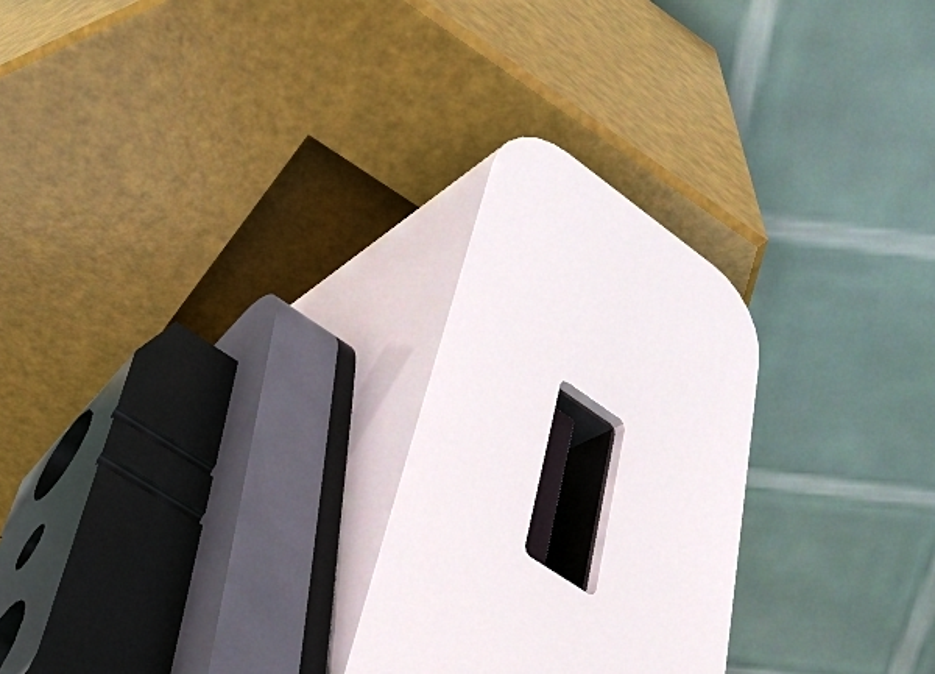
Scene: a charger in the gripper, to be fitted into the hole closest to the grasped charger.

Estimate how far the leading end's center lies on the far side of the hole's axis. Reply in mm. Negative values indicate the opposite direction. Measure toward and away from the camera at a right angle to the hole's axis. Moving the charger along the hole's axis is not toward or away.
-17.9

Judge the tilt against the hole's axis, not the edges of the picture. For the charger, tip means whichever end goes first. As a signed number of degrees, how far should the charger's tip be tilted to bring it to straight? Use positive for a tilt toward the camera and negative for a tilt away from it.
-18°

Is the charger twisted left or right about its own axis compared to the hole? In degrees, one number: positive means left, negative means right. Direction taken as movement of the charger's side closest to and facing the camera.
-5

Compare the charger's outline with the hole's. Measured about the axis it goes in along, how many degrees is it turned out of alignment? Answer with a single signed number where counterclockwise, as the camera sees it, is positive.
-5 degrees

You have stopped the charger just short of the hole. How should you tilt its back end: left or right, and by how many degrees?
Right, 7°

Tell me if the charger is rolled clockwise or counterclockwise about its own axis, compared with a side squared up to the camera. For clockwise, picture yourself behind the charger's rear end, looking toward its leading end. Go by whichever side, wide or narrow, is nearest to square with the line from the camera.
clockwise
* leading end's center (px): [434, 339]
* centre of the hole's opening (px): [286, 401]
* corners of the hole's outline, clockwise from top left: [308, 134], [565, 303], [269, 608], [47, 485]
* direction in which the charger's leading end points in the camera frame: [0.27, -0.76, 0.59]
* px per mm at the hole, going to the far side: 7.9
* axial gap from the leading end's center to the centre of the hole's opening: 10.4 mm
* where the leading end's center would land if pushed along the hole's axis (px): [441, 274]
